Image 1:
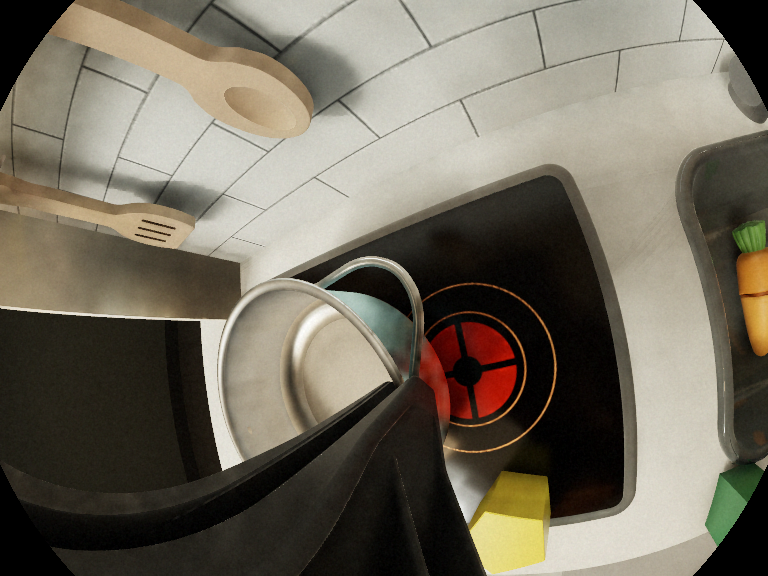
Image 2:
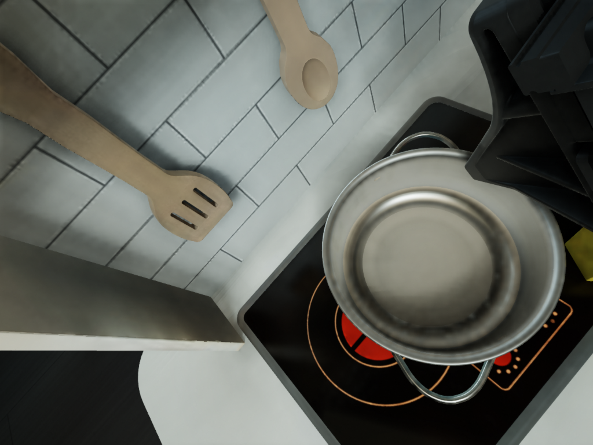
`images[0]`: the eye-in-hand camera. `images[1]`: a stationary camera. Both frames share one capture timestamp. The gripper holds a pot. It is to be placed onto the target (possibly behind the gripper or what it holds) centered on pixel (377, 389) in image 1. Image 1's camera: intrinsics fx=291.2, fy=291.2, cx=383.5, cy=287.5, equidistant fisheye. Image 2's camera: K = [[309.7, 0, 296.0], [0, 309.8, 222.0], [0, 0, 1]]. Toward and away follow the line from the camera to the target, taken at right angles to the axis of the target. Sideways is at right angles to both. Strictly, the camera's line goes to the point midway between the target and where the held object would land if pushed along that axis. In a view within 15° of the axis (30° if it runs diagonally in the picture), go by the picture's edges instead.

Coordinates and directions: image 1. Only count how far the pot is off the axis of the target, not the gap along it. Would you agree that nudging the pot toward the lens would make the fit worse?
No
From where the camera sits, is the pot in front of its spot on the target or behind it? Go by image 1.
behind
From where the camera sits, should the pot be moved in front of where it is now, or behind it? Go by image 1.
in front
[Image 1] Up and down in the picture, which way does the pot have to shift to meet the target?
Down
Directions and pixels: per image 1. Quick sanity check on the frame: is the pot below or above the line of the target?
Above
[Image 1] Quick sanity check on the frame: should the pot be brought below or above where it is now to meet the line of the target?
Below
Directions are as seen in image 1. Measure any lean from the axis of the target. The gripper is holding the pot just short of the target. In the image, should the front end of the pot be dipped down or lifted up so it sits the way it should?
down
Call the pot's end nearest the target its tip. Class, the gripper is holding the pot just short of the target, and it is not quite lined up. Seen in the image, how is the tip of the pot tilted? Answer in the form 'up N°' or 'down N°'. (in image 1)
up 6°
